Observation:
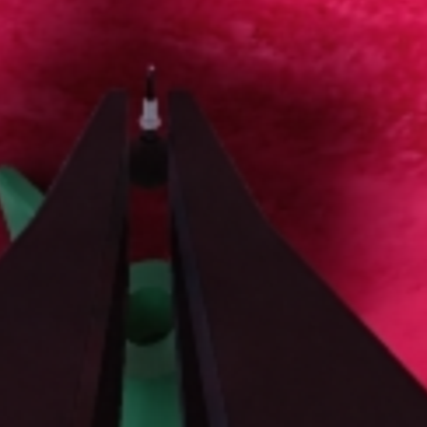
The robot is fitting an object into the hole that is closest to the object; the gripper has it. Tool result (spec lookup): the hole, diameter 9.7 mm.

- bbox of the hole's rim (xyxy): [116, 287, 178, 345]
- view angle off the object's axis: 59.3°
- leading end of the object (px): (148, 185)
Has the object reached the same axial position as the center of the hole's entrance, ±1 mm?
no
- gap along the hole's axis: 25.8 mm
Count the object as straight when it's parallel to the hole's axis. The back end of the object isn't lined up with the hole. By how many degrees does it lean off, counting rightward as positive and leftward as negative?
+12.0°
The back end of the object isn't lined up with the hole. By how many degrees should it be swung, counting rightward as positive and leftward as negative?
-12.0°
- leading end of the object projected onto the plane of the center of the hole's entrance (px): (173, 308)
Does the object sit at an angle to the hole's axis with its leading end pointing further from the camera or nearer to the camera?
nearer
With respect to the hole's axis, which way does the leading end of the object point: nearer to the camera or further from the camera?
nearer
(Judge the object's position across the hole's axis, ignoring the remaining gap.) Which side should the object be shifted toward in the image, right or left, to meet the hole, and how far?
Left, 4.1 mm
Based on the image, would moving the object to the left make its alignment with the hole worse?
No
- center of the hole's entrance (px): (147, 315)
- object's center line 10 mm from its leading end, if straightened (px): (137, 131)
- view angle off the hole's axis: 37.1°
